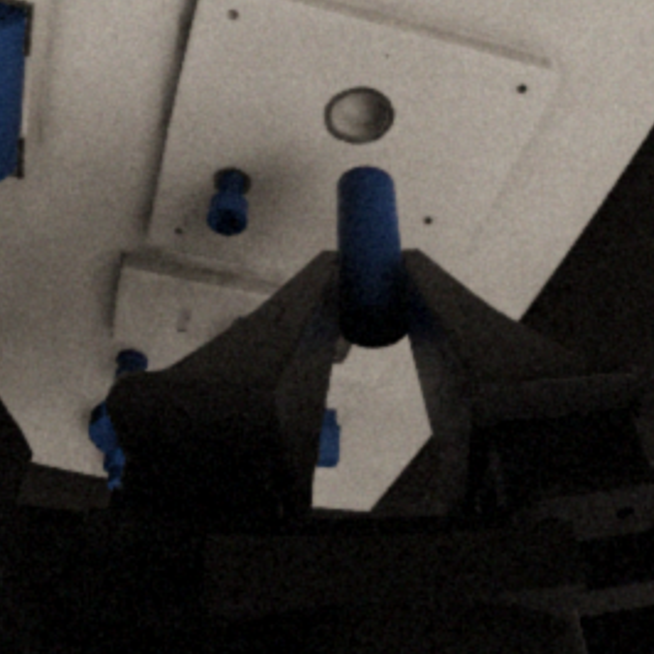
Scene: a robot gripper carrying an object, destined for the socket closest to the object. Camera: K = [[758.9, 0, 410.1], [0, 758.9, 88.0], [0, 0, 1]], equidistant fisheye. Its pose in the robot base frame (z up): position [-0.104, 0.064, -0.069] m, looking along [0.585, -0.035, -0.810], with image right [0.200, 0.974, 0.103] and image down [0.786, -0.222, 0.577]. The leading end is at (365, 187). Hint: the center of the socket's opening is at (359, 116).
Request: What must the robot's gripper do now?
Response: It's lined up and straight, so slide it straight in.
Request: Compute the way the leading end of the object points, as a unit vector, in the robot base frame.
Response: [0.04, 0.02, -1.00]
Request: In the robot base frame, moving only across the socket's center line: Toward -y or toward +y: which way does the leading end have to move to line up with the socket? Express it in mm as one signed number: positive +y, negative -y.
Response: 0
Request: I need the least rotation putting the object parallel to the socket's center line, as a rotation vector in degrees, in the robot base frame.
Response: [-1, 2, 0]
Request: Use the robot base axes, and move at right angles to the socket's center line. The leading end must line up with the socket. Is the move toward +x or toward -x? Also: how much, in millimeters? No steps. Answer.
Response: 0 mm
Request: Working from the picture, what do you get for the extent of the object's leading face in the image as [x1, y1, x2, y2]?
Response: [336, 164, 394, 208]
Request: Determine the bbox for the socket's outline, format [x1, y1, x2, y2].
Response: [331, 93, 386, 137]
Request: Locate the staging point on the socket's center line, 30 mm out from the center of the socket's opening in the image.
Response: (364, 182)
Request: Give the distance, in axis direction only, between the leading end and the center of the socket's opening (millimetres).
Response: 32
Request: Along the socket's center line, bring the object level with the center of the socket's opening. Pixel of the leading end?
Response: (359, 115)
